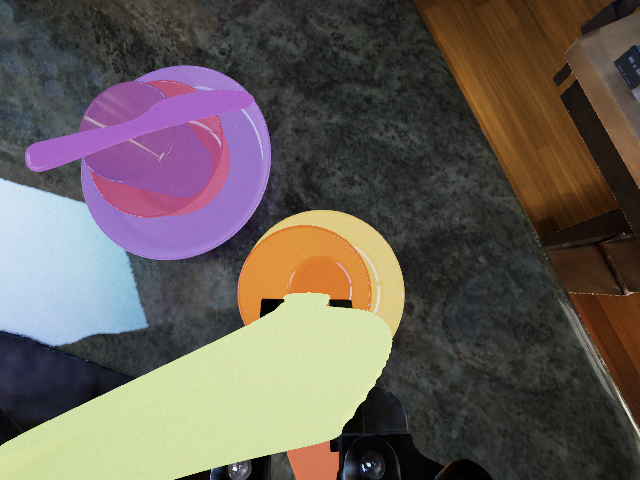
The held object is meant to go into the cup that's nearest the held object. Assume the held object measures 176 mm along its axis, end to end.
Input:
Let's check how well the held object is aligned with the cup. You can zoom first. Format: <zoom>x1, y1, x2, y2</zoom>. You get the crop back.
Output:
<zoom>190, 140, 440, 390</zoom>
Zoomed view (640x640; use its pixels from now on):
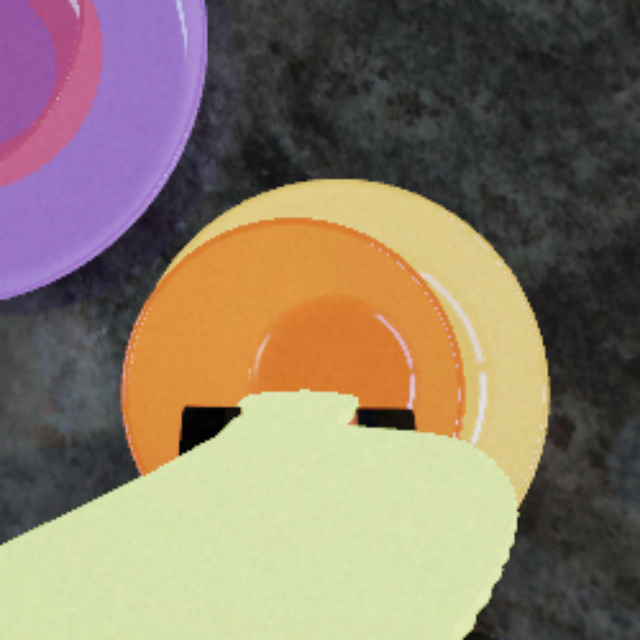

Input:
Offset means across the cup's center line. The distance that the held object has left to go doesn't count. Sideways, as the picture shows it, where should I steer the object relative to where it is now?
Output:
Further left

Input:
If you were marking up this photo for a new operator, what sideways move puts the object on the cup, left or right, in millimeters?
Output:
Left, 5 mm

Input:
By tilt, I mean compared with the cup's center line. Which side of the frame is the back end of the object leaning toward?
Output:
Right

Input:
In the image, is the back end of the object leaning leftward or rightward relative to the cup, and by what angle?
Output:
Rightward, 7.4°

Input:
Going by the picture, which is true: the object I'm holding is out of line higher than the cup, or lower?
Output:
lower

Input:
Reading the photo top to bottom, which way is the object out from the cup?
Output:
Toward the bottom
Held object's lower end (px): (304, 398)
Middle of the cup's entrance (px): (288, 390)
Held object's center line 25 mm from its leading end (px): (300, 403)
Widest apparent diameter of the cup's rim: 335 px
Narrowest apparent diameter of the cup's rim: 326 px
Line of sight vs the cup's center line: 10.0°
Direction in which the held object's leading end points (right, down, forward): [-0.01, 0.13, 0.99]

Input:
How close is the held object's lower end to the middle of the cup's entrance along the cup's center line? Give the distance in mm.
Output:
Hard to tell from nearly end-on: about 0 to 10 mm. A look from the side would help.
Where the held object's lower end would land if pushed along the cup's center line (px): (309, 397)
